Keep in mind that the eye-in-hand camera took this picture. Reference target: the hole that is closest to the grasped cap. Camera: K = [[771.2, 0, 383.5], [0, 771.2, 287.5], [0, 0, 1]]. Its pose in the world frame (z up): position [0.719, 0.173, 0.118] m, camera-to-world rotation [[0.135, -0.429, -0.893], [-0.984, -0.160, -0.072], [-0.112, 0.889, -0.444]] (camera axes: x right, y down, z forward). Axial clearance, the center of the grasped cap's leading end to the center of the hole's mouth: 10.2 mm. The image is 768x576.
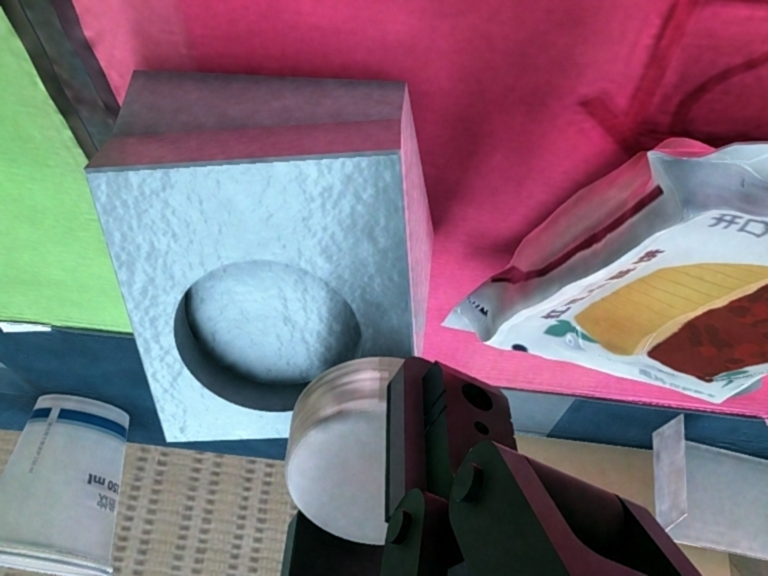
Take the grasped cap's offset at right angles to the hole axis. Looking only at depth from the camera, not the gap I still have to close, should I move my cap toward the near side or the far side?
Toward the near side.
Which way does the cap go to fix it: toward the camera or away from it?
Toward the camera, 12.2 mm.
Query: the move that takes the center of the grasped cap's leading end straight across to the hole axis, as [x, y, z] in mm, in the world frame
[9.8, 28.3, -6.0]
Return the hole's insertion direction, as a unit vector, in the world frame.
[-0.52, 0.00, -0.85]
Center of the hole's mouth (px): (267, 340)
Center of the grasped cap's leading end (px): (382, 428)
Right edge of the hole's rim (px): (361, 353)
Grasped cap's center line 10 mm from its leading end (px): (381, 461)
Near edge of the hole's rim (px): (274, 260)
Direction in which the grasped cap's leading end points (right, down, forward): [0.03, -0.53, 0.85]
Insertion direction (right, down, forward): [0.03, -0.53, 0.84]
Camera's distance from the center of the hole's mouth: 17.4 cm
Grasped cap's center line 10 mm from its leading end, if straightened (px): (381, 461)
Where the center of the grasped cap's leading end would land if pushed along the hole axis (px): (384, 398)
